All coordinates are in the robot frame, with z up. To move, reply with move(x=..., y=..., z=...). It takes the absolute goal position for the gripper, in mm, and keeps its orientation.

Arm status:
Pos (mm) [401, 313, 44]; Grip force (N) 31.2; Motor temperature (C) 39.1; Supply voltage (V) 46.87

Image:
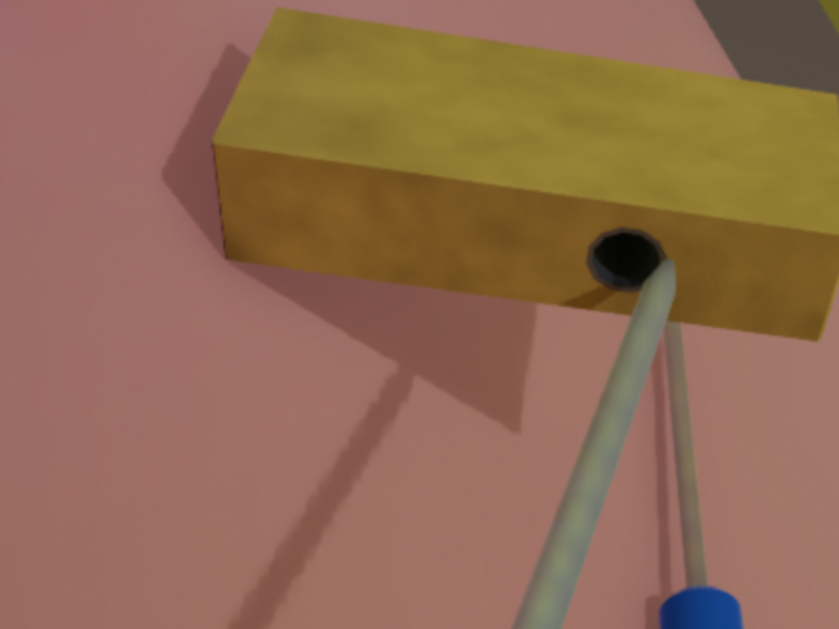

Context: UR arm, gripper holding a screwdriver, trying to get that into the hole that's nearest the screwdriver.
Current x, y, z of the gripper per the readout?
[401, 313, 44]

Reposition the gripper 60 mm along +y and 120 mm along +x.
move(x=521, y=373, z=44)
